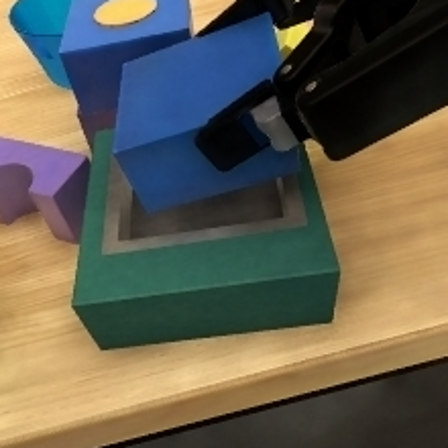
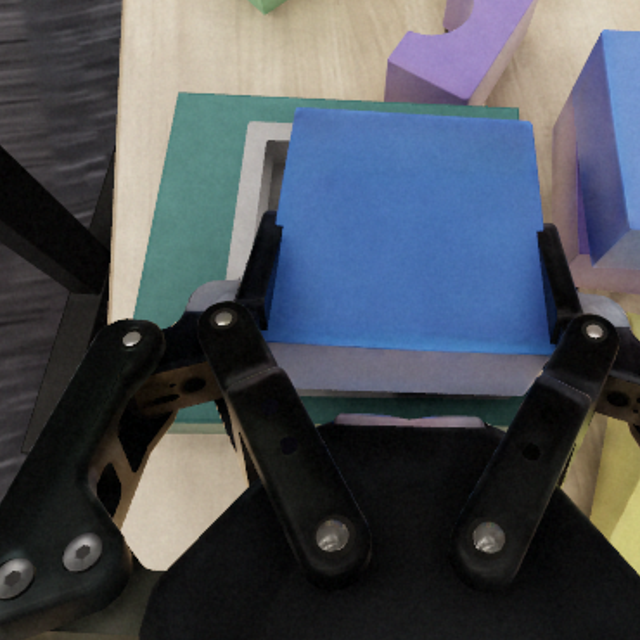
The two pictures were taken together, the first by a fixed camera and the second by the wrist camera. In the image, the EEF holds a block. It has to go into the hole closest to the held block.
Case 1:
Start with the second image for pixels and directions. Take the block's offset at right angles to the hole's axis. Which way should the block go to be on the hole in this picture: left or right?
left

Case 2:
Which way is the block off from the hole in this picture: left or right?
right

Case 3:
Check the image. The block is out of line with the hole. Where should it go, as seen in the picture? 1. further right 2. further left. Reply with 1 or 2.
2

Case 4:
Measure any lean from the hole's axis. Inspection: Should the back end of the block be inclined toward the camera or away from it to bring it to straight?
The back end should be inclined 10° toward the camera.

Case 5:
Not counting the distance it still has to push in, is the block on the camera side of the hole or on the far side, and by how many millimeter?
On the camera side, 10.9 mm.

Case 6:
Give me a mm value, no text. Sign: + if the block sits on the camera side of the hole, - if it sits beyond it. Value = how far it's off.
10.9
